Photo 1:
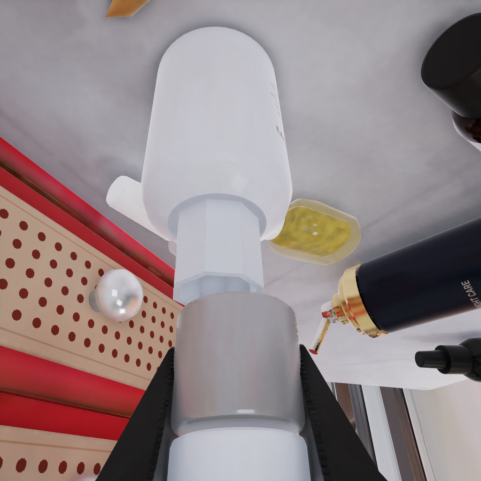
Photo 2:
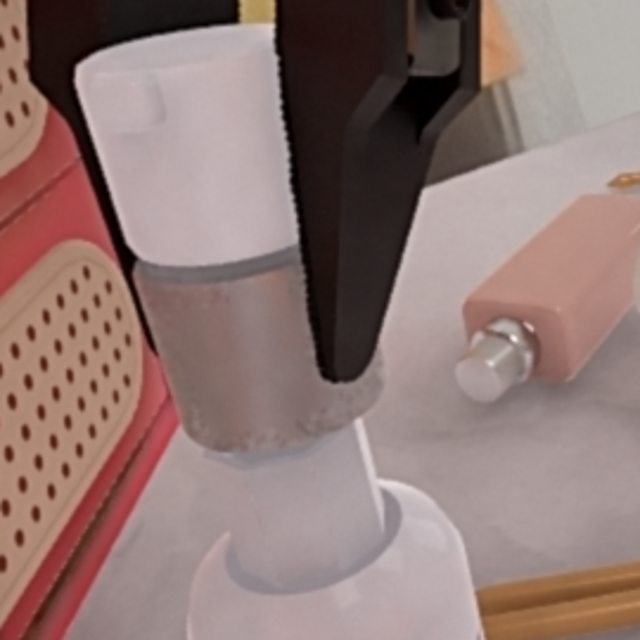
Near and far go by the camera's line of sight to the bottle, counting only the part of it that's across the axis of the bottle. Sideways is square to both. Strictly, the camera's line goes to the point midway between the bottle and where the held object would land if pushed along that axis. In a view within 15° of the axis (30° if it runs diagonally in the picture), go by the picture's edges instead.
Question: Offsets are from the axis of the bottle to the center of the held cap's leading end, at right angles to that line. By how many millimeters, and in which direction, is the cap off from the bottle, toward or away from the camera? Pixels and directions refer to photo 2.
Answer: 4.0 mm toward the camera
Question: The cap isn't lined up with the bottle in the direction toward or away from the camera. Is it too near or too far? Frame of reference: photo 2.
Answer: Too near
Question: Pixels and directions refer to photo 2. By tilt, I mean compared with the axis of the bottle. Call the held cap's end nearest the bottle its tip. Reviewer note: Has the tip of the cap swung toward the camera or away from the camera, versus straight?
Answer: The tip has swung 2° toward the camera.
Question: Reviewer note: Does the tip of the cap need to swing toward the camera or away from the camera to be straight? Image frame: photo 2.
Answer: The tip needs to swing 2° away from the camera.
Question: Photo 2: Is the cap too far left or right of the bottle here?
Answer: right
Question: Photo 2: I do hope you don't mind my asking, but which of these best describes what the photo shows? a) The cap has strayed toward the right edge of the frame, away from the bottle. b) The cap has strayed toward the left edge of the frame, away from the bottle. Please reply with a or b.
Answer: a
